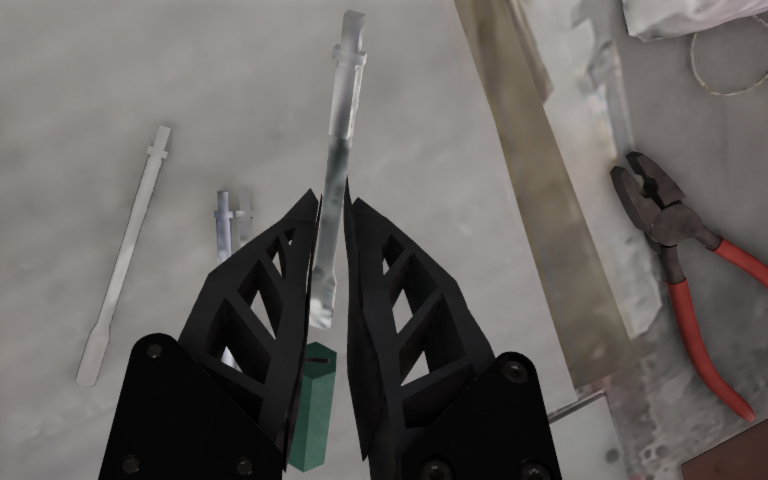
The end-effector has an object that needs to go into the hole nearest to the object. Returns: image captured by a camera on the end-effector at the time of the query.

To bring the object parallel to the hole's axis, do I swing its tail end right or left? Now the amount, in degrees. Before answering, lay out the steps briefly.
Leading end at [317, 326]
50 mm back along its center line: [334, 190]
If it were straight, that would be at [330, 185]
The difference has a component of 3.8 px right
At about 4.08 px/mm, that's 3.8 / 4.08 = 0.9 mm
Its tail end leans asin(0.9 / 50) = 1° that way, so its leading end points left
Answer: left, 1°

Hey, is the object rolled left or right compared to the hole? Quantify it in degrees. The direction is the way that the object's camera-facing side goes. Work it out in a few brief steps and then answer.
Across its leading end, its midline runs from [304, 322] to [329, 330]
Matched to the hole, that would run from [303, 325] to [330, 328]
So it's rolled about 17° left
Answer: left, 17°

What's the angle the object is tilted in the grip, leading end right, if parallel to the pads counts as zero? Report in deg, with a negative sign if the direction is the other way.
0

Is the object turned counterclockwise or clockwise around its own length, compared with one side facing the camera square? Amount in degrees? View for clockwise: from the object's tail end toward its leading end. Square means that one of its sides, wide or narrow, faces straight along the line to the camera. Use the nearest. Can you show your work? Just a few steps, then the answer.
Across its leading end, its midline runs from [304, 322] to [329, 330]
Square to the camera, that would run from [303, 325] to [330, 328]
So it's rolled about 16° clockwise
Answer: clockwise, 16°

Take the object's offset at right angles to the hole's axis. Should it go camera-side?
No.

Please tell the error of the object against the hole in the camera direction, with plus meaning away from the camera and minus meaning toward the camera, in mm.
-4.0 mm

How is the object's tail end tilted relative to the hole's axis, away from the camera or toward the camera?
toward

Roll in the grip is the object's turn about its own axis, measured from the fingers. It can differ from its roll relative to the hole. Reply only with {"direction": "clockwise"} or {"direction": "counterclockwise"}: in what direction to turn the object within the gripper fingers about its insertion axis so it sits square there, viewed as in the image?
{"direction": "counterclockwise"}

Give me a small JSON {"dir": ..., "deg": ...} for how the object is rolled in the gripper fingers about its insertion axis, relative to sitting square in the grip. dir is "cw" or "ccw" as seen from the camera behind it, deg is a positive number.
{"dir": "cw", "deg": 20}

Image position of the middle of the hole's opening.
[314, 360]

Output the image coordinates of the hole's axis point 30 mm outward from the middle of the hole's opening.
[321, 290]

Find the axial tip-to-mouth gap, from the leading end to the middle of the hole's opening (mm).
19.2 mm

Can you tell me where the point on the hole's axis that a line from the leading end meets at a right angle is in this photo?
[318, 316]

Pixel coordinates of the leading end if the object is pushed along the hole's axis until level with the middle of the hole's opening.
[312, 369]
